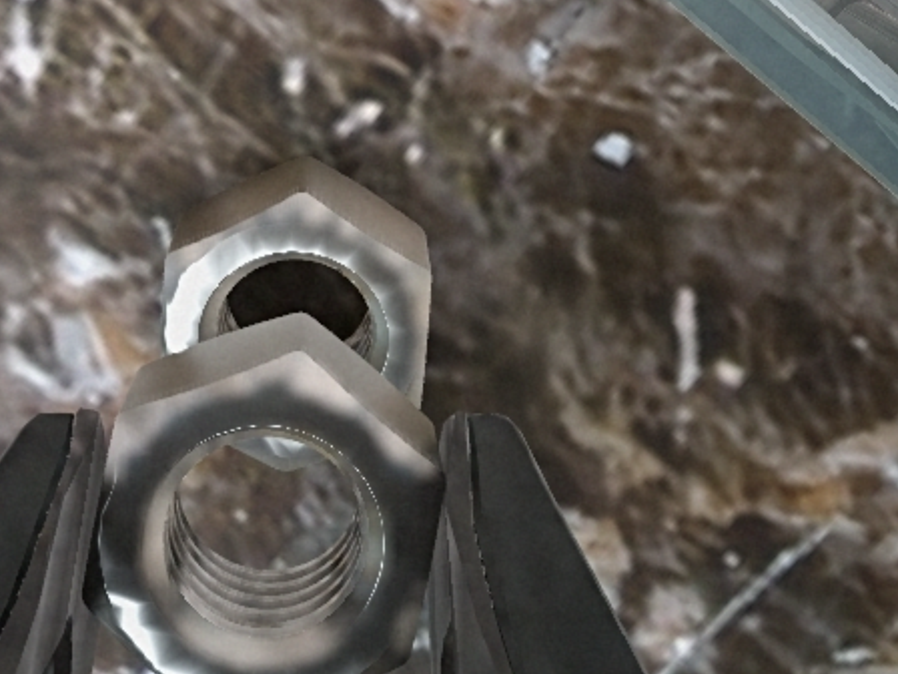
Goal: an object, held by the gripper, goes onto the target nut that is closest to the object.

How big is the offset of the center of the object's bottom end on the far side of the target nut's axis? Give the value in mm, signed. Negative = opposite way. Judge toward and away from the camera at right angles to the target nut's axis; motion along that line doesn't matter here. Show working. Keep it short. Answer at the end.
Leading end at [270, 474], target nut at [293, 340]
Gap along the axis ≈ 13.6 mm
Pushed straight on, it lands at [279, 388]
Its miss has a component of 48.7 px further from the camera
Scale that way ≈ 10.4 px/mm
Offset = 48.7 / 10.4 = 4.7 mm
=> 4.7
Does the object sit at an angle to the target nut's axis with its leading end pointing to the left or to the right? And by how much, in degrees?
0°
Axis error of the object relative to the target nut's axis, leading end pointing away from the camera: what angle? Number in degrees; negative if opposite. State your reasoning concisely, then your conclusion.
If it were straight, the object would be seen about 32° from end-on
It's seen about 22° from end-on
Its tail end leans 32 - 22 = 10° nearer to the camera, so its leading end points further from the camera
=> 10
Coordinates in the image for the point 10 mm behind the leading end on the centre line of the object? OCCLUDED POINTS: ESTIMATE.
[264, 531]
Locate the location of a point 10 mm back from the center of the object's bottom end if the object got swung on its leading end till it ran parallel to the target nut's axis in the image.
[261, 553]
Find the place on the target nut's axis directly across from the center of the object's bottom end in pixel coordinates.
[285, 421]
